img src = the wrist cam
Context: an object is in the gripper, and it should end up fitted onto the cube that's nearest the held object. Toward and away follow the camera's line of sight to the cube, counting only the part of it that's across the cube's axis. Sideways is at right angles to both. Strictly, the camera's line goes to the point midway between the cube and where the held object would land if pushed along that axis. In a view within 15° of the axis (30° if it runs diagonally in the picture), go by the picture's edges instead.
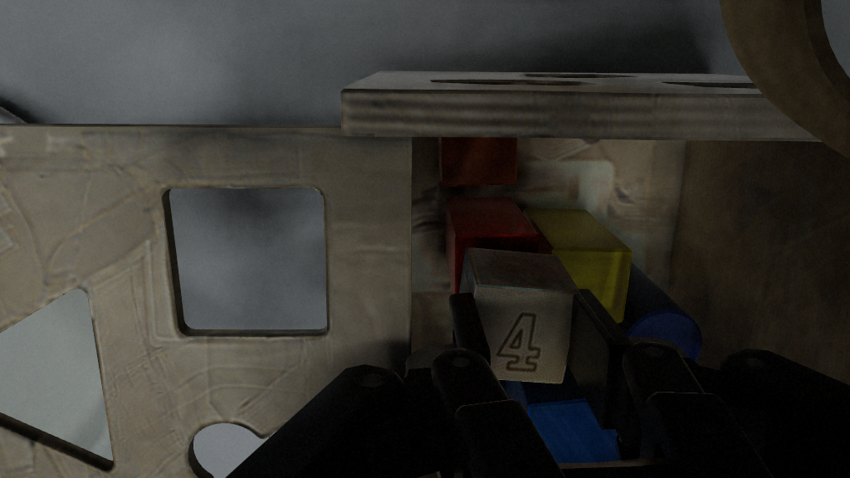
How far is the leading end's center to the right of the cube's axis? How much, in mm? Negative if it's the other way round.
0.3
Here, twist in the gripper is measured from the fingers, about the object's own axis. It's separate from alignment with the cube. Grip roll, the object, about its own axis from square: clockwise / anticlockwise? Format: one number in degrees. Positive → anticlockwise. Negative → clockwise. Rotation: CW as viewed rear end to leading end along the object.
-8
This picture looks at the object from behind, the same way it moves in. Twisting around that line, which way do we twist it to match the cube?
Counterclockwise.
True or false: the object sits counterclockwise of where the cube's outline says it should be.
False.
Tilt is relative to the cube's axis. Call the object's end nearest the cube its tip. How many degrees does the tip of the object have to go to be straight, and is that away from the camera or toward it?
4°, away from the camera
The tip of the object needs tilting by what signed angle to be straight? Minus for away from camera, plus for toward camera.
-4°
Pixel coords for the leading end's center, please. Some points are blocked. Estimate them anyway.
(504, 292)
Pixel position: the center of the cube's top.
(496, 274)
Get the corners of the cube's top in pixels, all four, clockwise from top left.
(454, 235), (540, 233), (536, 312), (454, 313)
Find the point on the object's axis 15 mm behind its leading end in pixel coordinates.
(513, 314)
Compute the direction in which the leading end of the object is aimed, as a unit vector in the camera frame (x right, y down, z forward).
[-0.04, -0.36, 0.93]
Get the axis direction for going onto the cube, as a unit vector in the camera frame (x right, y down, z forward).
[-0.02, -0.29, 0.96]
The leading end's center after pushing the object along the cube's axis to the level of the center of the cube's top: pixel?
(497, 274)
